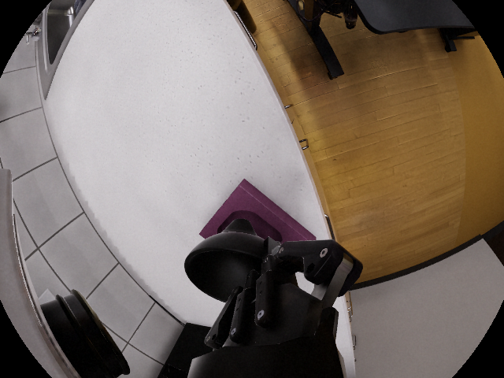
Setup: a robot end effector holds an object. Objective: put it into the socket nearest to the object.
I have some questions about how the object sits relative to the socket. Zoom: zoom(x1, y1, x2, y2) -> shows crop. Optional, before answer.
zoom(190, 190, 310, 310)
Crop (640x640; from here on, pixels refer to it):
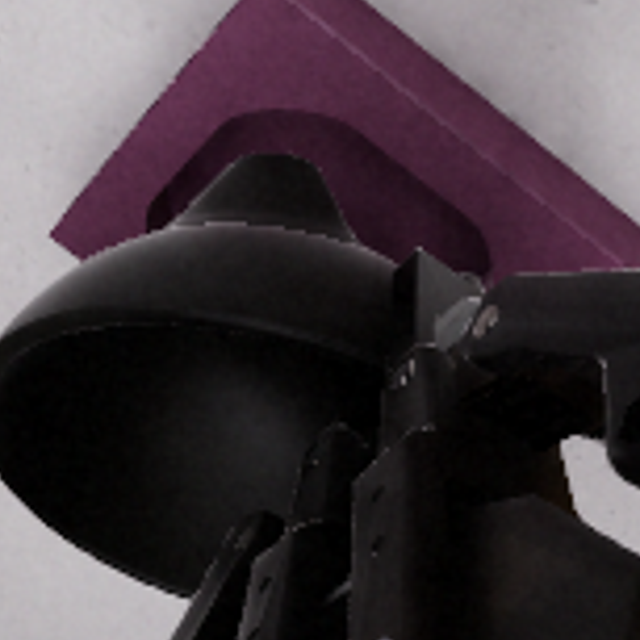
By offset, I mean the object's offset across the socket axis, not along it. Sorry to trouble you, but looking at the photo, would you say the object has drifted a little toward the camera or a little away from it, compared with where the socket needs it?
toward
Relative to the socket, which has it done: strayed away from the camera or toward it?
toward
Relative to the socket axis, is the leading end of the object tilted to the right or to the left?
Left
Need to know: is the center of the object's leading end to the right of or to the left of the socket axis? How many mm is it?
0.5 mm right
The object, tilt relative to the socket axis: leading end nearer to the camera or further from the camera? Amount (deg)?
3° nearer
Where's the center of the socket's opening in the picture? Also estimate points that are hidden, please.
[311, 261]
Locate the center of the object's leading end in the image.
[301, 291]
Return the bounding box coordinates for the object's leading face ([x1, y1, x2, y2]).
[108, 125, 513, 414]
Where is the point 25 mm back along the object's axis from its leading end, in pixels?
[281, 368]
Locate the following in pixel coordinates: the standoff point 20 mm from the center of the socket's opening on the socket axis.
[290, 313]
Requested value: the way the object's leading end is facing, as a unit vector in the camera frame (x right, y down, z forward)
[0.17, -0.50, 0.85]
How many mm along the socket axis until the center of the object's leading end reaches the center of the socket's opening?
14.7 mm
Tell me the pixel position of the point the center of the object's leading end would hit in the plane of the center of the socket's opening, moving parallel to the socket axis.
[317, 253]
